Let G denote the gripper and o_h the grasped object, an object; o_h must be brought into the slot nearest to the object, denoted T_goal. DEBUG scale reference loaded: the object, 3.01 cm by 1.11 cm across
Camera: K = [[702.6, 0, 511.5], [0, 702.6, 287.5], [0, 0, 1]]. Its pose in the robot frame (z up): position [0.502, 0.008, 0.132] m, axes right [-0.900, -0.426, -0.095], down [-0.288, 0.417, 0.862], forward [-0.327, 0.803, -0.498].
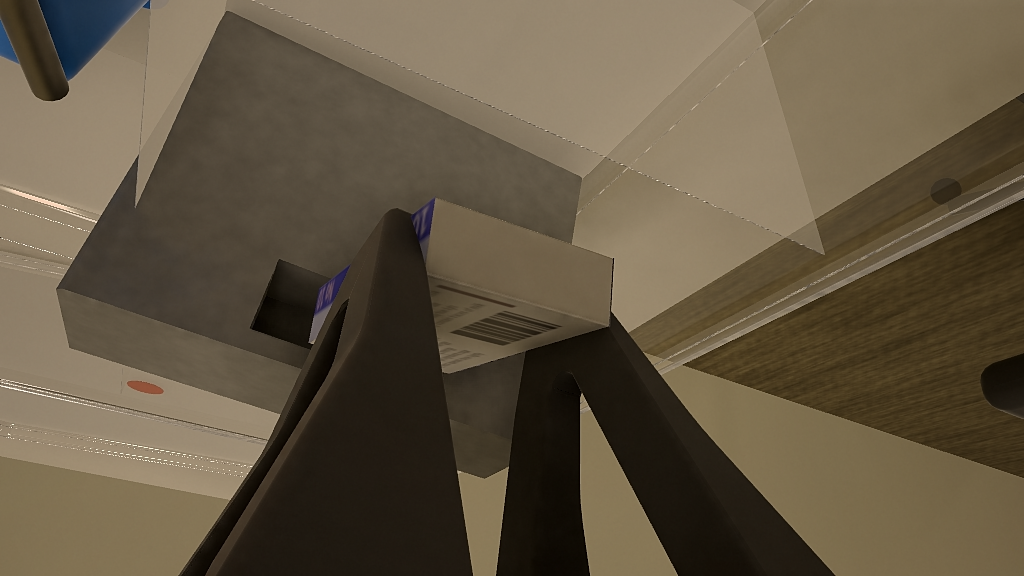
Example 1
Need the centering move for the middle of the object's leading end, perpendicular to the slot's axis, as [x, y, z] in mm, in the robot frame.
[7.0, 0.0, -1.4]
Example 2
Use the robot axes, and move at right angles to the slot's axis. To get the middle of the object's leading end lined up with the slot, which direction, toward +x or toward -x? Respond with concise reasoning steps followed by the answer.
Move to the right ≈ -6.8 mm, along [-0.99, 0.00, -0.10]
Move toward the bottom of the picture ≈ -2.2 mm, along [-0.10, 0.00, 0.99]
x: -6.8 × -0.99 + -2.2 × -0.1 = 7.0 mm
So: +x
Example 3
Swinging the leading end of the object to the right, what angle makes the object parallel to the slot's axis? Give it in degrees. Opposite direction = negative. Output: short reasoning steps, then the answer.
Leading end at [387, 333]
50 mm back along its center line: [516, 270]
If it were straight, that would be at [485, 206]
The difference has a component of 35.9 px to the right
At about 6.53 px/mm, that's 35.9 / 6.53 = 5.5 mm
Its tail end leans asin(5.5 / 50) = 6° that way, so its leading end points to the left
So: 6
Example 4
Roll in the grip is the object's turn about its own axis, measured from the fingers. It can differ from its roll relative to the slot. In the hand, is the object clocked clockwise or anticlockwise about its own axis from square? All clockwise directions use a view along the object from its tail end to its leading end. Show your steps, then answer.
Across its leading end, its midline runs from [382, 359] to [391, 307]
Square in the fingers, that would run from [380, 359] to [393, 307]
So it's rolled about 4° anticlockwise
So: anticlockwise
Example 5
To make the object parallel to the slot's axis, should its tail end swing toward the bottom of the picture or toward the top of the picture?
up
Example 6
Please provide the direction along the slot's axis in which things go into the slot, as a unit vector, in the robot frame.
[0.00, 1.00, 0.00]
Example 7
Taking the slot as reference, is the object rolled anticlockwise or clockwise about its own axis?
anticlockwise
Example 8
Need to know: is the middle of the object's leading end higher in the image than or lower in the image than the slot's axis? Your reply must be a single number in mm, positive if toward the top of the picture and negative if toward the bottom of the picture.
-2.2
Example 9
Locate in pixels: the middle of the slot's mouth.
[350, 323]
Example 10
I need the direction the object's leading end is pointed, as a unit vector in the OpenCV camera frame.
[-0.52, 0.23, 0.82]
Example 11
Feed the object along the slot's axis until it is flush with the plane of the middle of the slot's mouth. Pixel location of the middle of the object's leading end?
[382, 339]
